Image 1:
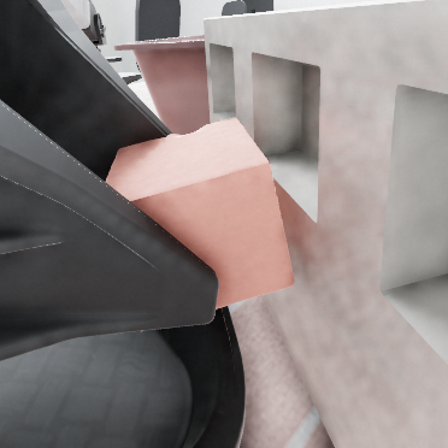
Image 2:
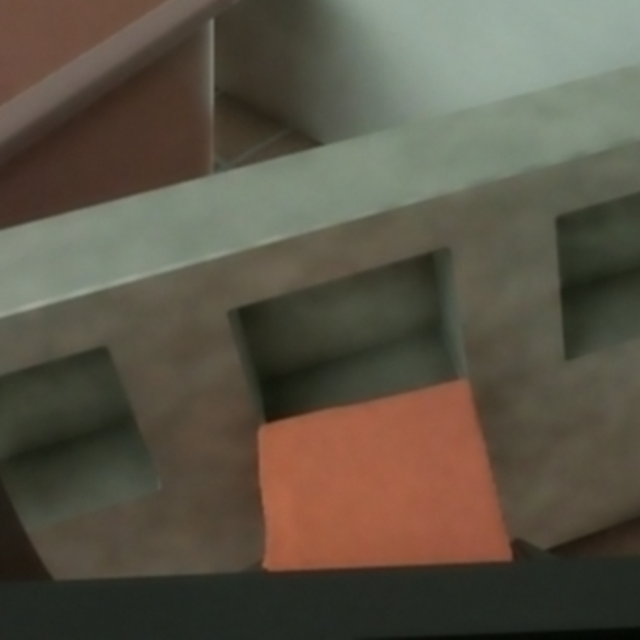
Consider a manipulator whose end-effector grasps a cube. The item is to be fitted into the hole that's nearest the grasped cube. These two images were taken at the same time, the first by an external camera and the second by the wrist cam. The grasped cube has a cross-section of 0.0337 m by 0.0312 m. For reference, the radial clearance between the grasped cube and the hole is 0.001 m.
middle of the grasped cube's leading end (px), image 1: (262,188)
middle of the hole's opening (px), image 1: (278,124)
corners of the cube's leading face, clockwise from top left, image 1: (236,115), (271,161), (298,287), (257,204)
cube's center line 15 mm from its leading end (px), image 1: (207,204)
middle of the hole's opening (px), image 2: (356,353)
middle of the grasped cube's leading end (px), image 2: (376,448)
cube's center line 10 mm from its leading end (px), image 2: (385,509)
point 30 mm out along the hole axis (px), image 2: (403,523)
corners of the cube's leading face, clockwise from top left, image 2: (256,422), (468,374), (480,471), (294,514)
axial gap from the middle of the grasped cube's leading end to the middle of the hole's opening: 0.0046 m
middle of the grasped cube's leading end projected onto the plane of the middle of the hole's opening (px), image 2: (370,425)
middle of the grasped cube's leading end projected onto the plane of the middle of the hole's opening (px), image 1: (279,185)

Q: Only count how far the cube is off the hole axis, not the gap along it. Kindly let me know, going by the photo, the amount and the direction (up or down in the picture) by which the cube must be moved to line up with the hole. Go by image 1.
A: Up, 15.2 mm

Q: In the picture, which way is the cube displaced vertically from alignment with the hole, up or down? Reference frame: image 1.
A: Down

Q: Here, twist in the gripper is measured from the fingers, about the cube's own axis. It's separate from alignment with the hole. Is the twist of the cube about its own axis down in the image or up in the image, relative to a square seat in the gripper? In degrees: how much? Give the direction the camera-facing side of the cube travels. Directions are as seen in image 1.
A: 5° up

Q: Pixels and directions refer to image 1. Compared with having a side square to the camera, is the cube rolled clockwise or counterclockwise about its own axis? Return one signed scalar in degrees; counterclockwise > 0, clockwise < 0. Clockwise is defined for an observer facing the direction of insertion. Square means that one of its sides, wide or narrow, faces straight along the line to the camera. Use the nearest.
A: -32

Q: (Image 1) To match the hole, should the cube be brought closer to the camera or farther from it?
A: Closer

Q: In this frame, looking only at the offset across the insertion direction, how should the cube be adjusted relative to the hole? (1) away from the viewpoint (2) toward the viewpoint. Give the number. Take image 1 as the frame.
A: 2

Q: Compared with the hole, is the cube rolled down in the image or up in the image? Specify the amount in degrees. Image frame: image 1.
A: 1° up

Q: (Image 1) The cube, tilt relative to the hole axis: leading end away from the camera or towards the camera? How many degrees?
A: 10° towards

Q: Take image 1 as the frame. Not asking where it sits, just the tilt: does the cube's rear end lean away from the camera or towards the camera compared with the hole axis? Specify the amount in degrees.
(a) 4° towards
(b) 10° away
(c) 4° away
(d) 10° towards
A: b
